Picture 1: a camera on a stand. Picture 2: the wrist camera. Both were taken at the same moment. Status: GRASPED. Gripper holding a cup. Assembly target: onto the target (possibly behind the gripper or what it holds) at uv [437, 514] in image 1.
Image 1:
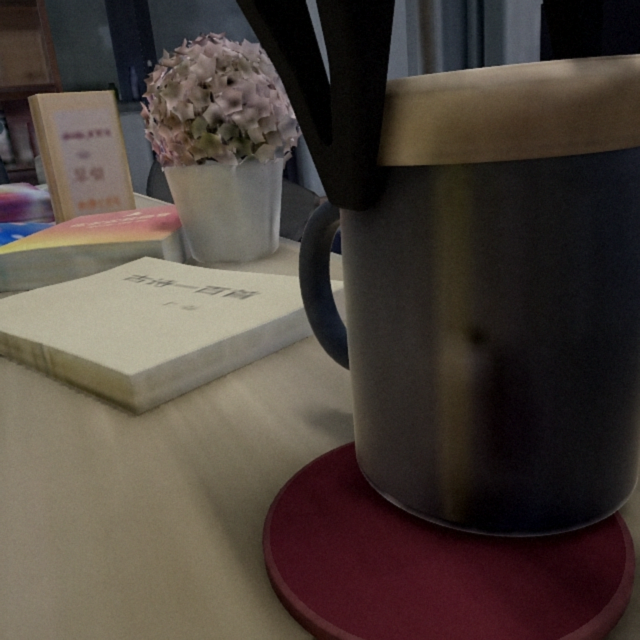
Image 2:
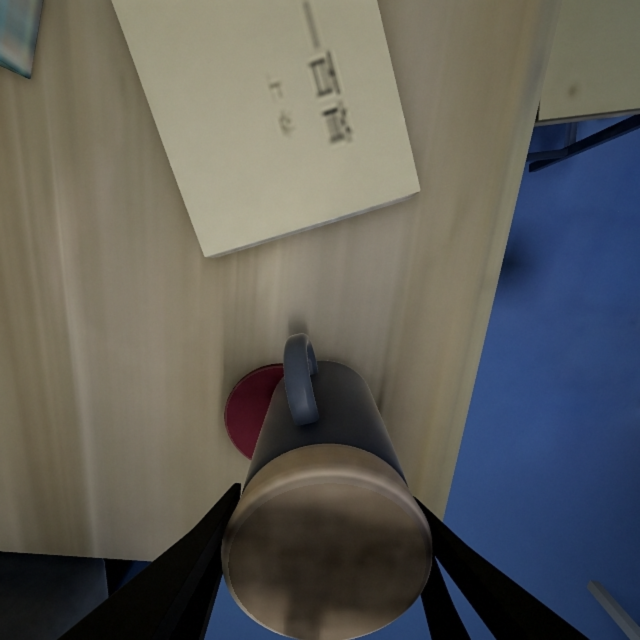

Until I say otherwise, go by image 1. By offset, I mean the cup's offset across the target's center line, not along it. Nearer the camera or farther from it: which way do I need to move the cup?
Nearer the camera.
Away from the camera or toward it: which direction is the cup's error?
Away from the camera.
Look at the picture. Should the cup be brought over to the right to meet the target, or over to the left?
left
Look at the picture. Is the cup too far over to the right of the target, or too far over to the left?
right
